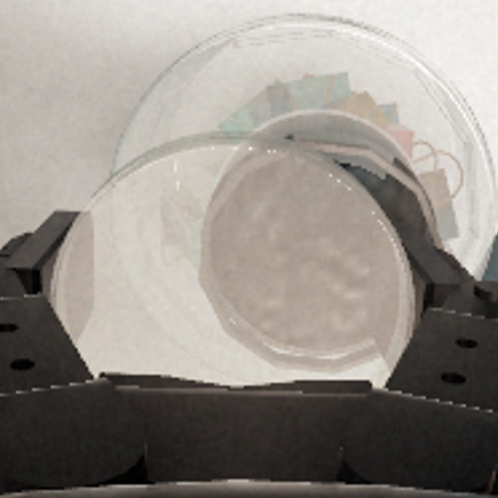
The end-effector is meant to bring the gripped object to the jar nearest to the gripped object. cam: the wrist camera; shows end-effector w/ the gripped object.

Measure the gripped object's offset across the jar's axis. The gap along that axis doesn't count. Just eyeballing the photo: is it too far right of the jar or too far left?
It's too far left.
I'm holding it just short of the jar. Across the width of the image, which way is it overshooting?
To the left.
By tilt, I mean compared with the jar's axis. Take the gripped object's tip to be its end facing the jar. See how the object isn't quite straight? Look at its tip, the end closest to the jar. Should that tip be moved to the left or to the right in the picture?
Right
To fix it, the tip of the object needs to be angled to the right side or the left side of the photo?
It needs to be angled to the right side.
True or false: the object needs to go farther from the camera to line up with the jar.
True
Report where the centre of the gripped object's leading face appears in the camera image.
(232, 305)
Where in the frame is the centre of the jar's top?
(320, 264)
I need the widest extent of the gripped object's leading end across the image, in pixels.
346
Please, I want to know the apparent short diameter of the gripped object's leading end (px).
320
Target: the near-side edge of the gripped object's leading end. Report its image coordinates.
(244, 130)
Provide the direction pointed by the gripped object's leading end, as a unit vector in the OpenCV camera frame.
[-0.04, -0.29, 0.96]
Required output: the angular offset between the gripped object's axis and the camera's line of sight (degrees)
23
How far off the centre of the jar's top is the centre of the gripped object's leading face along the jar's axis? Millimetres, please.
33.6 mm
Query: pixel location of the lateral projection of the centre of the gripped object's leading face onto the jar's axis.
(323, 332)
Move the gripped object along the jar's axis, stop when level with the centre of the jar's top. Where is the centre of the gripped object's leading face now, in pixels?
(247, 242)
